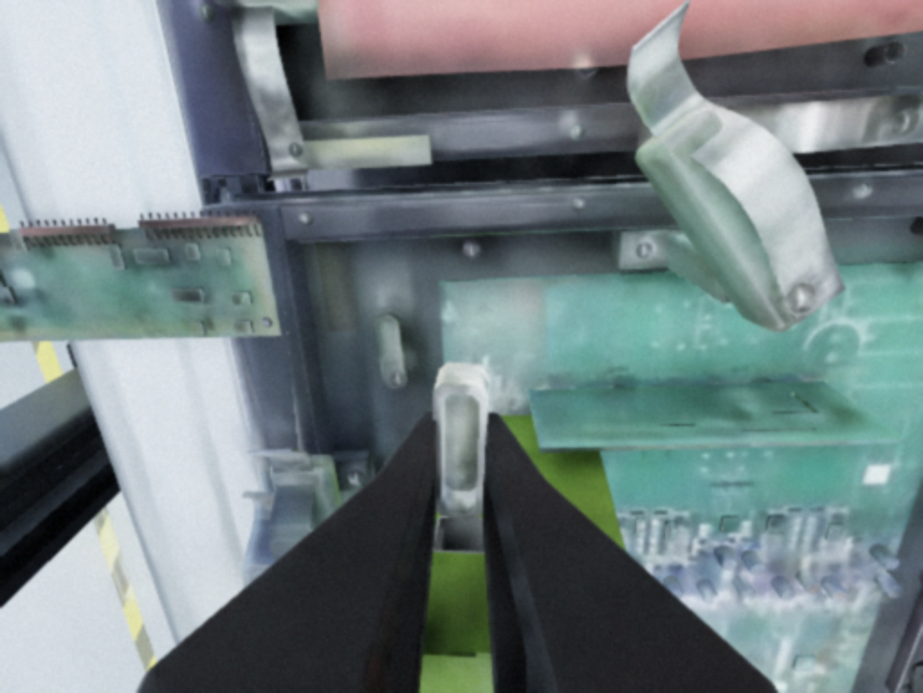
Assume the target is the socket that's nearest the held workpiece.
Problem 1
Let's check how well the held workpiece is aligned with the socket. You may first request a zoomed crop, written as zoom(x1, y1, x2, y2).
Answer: zoom(300, 343, 650, 693)
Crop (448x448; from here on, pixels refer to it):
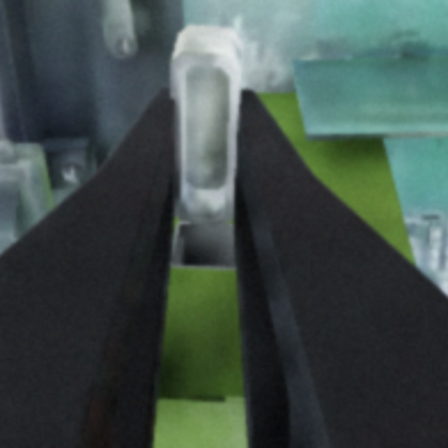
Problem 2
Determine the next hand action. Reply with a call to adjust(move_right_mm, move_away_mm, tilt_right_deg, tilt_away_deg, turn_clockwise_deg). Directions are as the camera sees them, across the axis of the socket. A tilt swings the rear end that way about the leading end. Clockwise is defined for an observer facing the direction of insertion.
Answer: adjust(-0.1, 2.7, -4, 6, 0)
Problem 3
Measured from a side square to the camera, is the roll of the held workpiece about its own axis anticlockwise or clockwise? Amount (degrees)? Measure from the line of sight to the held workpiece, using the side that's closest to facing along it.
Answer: clockwise, 4.5°
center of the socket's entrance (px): [206, 244]
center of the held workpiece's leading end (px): [204, 203]
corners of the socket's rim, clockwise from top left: [179, 223], [239, 225], [236, 267], [171, 264]
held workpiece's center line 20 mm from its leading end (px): [206, 117]
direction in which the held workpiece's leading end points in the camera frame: [-0.02, 0.89, 0.46]
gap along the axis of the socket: 12.1 mm
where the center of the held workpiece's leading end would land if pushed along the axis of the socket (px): [207, 254]
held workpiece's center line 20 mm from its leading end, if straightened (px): [199, 111]
